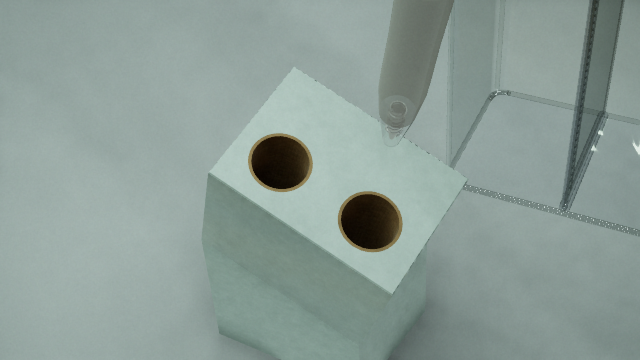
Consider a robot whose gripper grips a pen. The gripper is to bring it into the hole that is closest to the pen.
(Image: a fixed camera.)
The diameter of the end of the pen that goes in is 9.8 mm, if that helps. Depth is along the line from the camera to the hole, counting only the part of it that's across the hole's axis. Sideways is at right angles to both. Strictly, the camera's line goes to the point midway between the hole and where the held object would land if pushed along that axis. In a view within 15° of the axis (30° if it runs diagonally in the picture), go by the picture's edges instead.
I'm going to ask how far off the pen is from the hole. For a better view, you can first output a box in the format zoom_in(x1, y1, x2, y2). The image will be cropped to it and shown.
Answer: zoom_in(210, 0, 520, 310)
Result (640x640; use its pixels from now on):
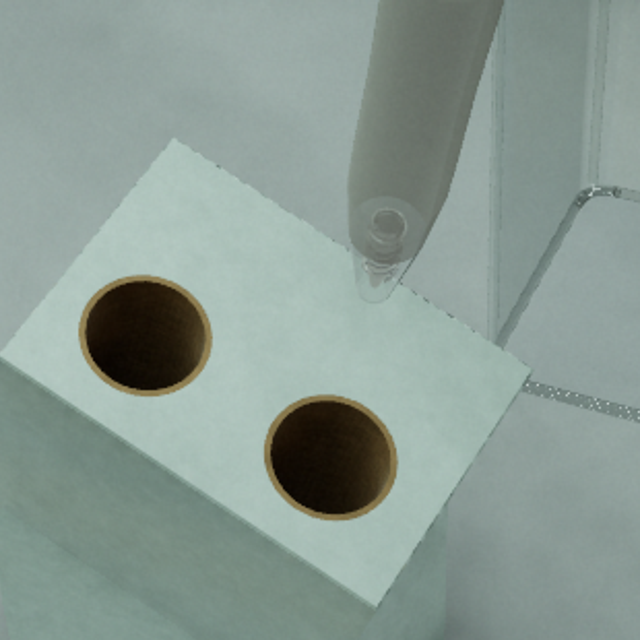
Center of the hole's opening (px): (330, 457)
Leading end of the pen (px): (373, 290)
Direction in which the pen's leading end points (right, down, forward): [-0.05, 0.46, 0.89]
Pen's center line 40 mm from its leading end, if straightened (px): (467, 86)
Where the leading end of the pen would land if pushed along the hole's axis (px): (322, 401)
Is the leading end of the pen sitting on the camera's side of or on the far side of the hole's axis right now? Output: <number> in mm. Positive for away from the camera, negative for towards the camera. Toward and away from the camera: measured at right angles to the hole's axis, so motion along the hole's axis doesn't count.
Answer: 6.0
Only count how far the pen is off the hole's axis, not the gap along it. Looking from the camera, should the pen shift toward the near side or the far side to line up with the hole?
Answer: Near side
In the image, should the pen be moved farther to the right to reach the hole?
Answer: Yes
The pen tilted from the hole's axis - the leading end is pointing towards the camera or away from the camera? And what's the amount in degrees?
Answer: Towards, 1 degree
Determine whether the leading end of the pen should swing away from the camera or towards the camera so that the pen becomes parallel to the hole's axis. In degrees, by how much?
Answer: Away, 1 degree
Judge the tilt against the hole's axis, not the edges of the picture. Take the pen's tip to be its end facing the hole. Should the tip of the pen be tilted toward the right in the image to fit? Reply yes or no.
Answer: no
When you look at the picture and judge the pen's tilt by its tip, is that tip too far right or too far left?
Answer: The tip is too far right.
